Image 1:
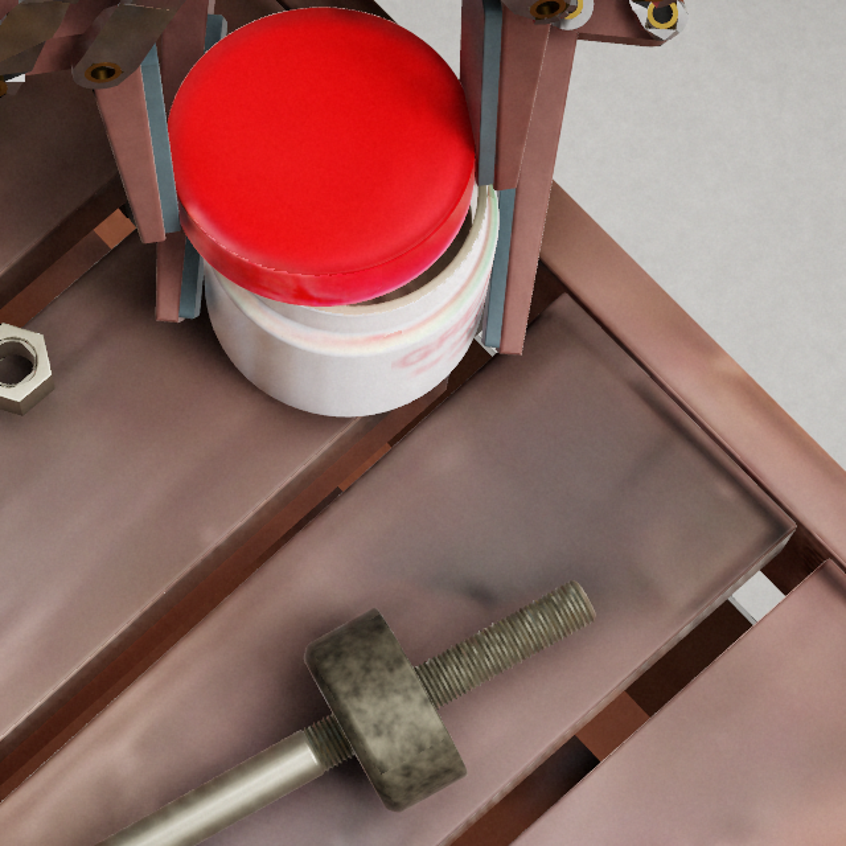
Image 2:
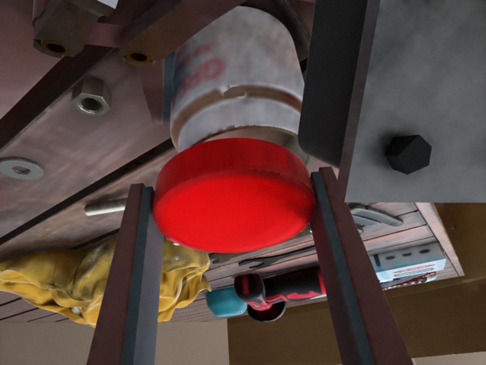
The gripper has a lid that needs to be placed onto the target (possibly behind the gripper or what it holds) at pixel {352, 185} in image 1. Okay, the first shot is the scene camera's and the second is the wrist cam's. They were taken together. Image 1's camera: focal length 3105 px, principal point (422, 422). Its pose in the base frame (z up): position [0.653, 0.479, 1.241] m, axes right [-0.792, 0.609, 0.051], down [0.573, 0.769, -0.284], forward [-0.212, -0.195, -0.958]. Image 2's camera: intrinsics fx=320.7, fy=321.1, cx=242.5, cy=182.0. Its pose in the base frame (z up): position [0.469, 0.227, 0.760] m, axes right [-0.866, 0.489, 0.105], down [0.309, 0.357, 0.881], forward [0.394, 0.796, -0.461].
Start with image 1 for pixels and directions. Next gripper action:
Tilt the lid's back end 3.2 degrees right and 8.2 degrees closer to the camera, pivoting on its leading end. Shift the lid 5.7 mm right and 1.3 mm farther from the camera. Then guide it straight on.
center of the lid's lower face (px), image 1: (322, 172)
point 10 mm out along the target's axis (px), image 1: (354, 166)
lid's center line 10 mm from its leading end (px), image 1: (320, 144)
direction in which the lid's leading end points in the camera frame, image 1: [0.00, 0.42, 0.91]
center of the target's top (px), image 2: (246, 167)
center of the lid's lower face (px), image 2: (233, 190)
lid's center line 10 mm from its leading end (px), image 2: (235, 213)
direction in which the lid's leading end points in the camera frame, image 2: [-0.08, -0.80, 0.59]
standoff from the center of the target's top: 9.2 mm
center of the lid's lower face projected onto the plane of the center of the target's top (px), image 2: (231, 168)
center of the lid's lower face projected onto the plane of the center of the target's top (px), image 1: (321, 190)
